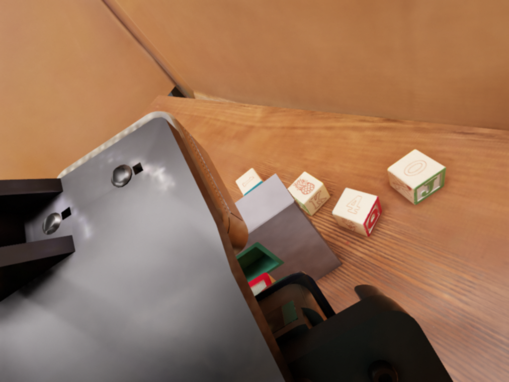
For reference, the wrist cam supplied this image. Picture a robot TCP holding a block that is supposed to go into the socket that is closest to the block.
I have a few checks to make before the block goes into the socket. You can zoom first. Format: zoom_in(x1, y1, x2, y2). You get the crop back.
zoom_in(170, 210, 310, 350)
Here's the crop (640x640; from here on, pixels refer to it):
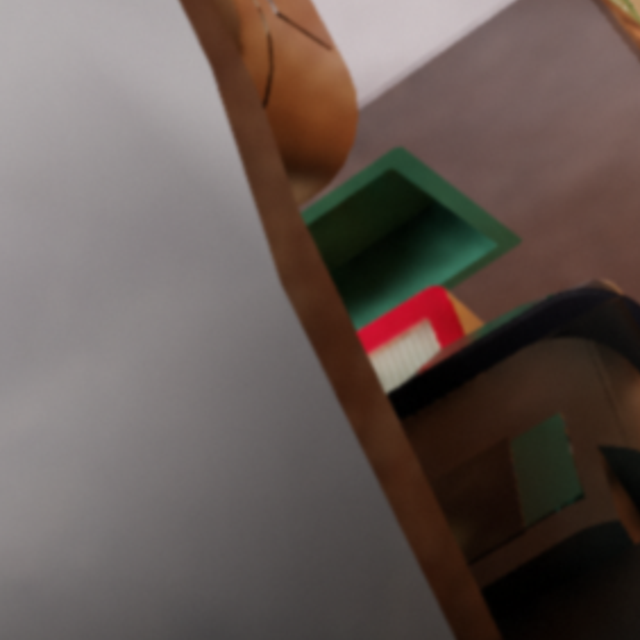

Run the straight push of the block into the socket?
Not yet. Swing the block's back end 3 degrees away from the viewer, pivoting on its leading end. Roll it 4 degrees anticlockwise, as seen from its back end. Move the block 2.7 mm away from the viewer. Then push it straight in.

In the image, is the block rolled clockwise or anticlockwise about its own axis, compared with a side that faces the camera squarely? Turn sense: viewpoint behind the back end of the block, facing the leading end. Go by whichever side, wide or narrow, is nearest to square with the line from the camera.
Anticlockwise
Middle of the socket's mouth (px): (357, 271)
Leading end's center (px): (396, 372)
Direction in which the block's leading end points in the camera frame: [-0.32, -0.59, 0.74]
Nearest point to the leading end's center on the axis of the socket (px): (398, 380)
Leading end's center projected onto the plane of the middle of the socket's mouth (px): (354, 262)
